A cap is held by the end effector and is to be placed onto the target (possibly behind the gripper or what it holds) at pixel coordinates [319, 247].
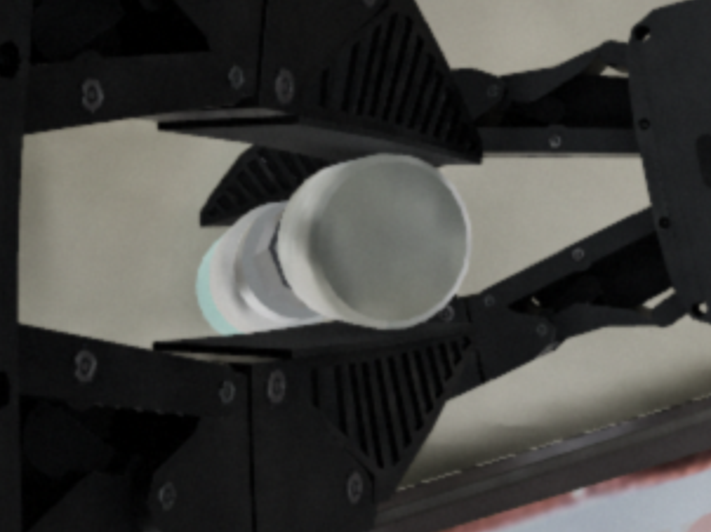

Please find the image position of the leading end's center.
[353, 241]
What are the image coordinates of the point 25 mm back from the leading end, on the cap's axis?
[392, 241]
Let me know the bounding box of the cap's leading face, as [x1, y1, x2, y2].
[277, 162, 426, 321]
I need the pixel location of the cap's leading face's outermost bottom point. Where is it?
[348, 321]
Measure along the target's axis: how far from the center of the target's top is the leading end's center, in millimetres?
Unclear from nearly end-on: probably 43 to 71 mm. A side view would settle it.
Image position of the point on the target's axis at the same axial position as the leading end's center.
[378, 215]
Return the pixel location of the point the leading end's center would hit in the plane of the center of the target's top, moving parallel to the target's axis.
[299, 269]
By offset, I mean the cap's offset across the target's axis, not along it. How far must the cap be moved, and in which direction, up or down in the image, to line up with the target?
5.3 mm up
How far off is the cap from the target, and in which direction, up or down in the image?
5.3 mm down
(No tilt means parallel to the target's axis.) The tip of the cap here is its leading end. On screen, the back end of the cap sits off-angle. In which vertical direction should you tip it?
Up
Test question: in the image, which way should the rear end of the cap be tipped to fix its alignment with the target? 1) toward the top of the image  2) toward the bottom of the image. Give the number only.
1
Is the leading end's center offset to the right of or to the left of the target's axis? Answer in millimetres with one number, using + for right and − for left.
-4.7
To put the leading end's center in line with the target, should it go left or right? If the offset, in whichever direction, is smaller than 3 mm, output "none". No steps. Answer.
Right
